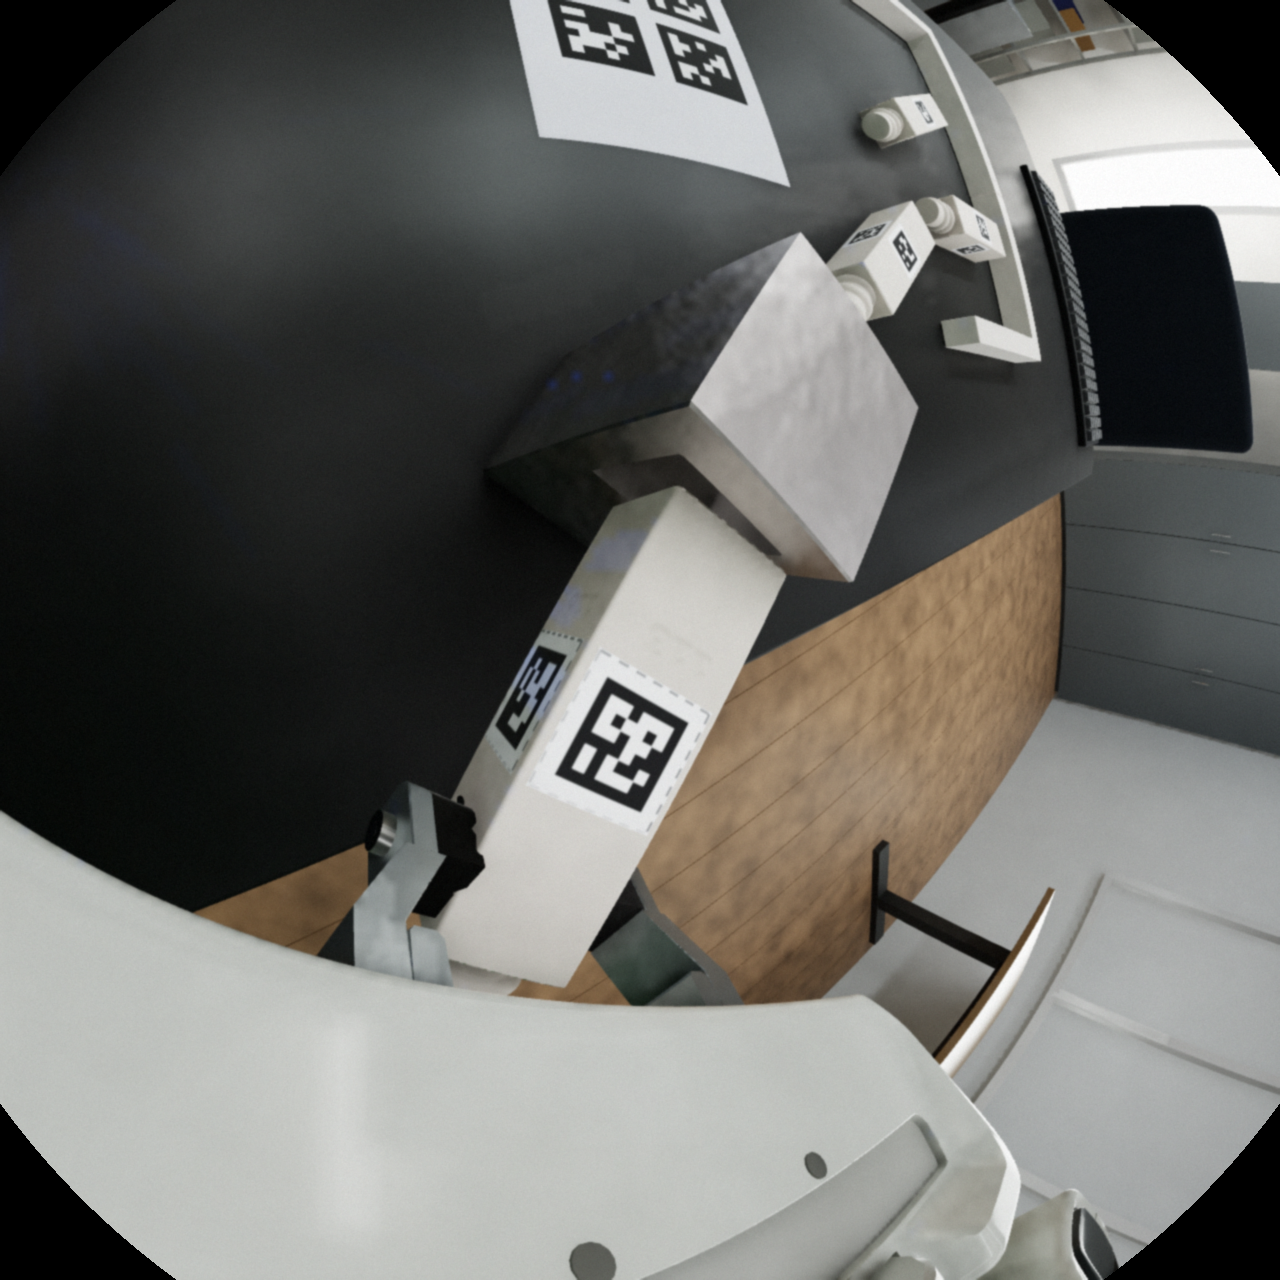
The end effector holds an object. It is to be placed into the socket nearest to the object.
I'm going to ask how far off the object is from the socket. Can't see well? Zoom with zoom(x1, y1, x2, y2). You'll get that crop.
zoom(350, 360, 1070, 1080)
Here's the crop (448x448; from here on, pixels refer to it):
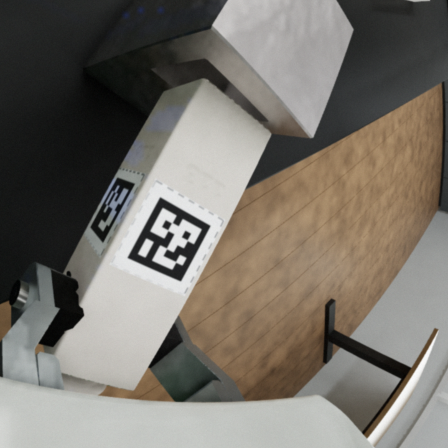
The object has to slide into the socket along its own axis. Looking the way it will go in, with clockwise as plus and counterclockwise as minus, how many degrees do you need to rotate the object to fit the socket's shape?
+9°
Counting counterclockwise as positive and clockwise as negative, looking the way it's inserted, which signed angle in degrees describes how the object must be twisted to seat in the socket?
-9°
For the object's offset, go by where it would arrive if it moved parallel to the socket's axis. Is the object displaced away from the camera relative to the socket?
Yes
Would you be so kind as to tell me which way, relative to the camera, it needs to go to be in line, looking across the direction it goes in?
Toward the camera
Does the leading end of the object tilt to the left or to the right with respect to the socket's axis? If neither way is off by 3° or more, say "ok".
ok
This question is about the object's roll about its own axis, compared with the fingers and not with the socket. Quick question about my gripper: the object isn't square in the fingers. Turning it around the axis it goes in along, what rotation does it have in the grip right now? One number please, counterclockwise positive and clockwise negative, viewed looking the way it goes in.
10°
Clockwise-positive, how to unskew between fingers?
+10°
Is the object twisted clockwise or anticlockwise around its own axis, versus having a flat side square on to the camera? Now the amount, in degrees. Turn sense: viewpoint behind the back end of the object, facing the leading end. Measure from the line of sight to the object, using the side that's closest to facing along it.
25° clockwise
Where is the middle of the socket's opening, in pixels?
[207, 93]
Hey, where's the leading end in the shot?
[215, 109]
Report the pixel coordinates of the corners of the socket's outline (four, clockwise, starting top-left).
[150, 68], [205, 58], [269, 122], [209, 117]
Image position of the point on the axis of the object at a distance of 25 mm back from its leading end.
[182, 170]
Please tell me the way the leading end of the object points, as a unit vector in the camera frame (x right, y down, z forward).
[0.47, -0.87, 0.14]
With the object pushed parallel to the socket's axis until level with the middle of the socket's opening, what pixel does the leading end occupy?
[217, 105]
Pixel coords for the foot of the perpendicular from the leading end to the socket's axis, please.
[205, 97]
